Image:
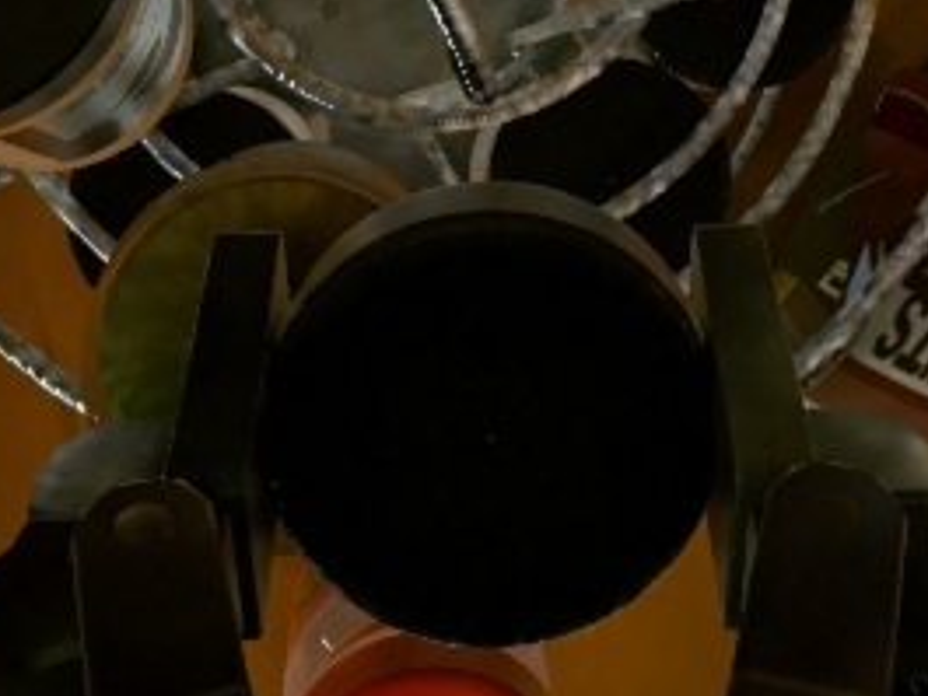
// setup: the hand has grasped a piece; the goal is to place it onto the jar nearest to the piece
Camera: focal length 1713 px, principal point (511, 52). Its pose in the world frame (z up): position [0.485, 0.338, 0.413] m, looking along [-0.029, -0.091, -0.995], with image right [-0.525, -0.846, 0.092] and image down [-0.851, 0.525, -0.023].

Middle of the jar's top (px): (278, 348)
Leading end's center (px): (490, 390)
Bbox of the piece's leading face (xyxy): [273, 179, 707, 593]
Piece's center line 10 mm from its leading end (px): (491, 427)
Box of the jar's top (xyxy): [112, 183, 442, 512]
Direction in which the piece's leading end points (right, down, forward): [-0.01, -0.17, 0.99]

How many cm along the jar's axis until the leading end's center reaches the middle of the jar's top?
Hard to tell when looking along the axis: about 0.10 to 2.10 cm. A side view would settle it.
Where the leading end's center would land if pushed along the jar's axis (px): (478, 364)
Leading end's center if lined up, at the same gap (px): (271, 373)
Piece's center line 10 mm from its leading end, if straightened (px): (499, 408)

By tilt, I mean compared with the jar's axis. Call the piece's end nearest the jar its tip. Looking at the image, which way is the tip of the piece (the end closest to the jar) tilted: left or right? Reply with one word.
right

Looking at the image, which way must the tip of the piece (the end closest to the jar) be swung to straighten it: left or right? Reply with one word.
left

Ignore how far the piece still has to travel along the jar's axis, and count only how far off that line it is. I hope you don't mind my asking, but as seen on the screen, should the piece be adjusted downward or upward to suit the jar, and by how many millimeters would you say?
Upward, 2.2 mm

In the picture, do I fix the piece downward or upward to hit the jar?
Fix it upward in the picture.

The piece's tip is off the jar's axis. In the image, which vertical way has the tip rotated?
Up

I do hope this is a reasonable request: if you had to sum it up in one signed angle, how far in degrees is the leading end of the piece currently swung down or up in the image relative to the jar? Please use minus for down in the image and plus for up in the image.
+11°

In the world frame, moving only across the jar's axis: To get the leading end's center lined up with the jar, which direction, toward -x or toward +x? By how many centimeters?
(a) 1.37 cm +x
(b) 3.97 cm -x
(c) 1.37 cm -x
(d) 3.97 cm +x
a

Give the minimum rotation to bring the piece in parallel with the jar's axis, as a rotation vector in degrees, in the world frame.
[10, 7, 0]

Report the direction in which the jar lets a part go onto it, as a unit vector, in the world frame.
[0.00, 0.00, -1.00]

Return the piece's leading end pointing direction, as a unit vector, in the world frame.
[0.12, -0.17, -0.98]
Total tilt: 12°
